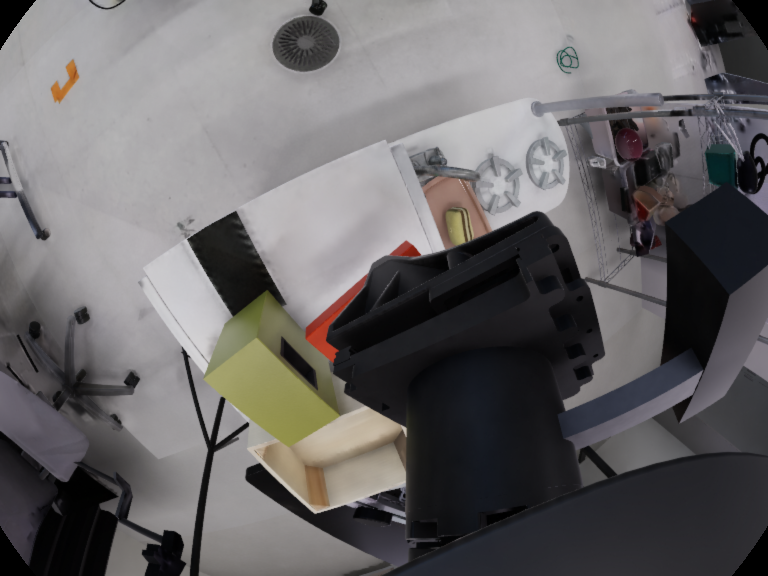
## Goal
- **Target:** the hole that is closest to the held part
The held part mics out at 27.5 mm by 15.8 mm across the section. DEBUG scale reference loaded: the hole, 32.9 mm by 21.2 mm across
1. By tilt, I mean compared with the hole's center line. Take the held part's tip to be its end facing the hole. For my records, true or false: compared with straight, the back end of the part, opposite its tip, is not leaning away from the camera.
True

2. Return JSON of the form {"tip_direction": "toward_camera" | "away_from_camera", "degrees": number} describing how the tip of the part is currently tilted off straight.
{"tip_direction": "away_from_camera", "degrees": 5}

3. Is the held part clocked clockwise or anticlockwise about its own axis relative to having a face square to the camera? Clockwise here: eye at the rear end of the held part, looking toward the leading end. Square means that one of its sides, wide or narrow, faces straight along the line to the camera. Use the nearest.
Anticlockwise

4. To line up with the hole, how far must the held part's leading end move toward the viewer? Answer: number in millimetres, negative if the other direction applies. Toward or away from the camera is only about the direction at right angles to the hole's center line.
+0.3

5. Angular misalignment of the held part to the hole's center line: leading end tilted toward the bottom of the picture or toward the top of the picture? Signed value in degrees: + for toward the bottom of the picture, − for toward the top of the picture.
+5

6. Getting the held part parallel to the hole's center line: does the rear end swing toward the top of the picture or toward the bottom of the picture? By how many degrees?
5 deg down
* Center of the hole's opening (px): (299, 363)
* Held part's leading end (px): (319, 345)
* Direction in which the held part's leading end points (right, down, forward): [-0.76, 0.65, 0.07]
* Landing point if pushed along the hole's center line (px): (297, 361)
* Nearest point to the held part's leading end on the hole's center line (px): (320, 348)
